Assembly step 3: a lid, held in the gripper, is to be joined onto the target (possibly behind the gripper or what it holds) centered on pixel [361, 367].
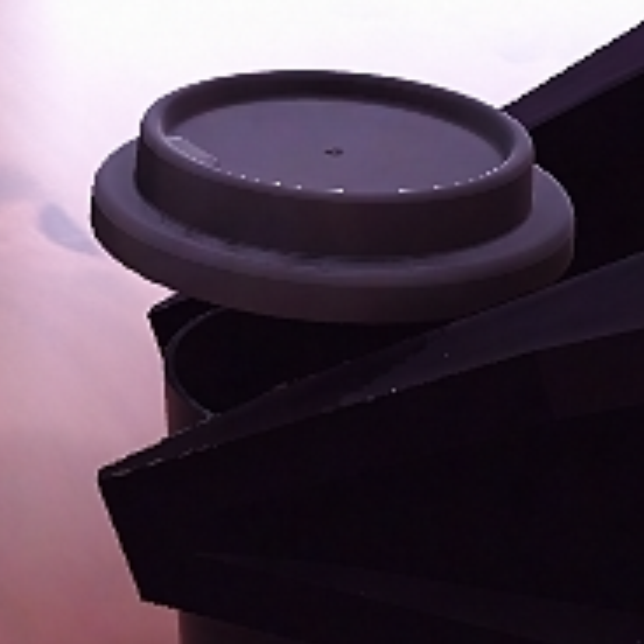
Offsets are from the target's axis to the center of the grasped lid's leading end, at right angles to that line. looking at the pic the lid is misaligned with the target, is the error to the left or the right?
to the left

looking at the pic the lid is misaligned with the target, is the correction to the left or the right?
to the right
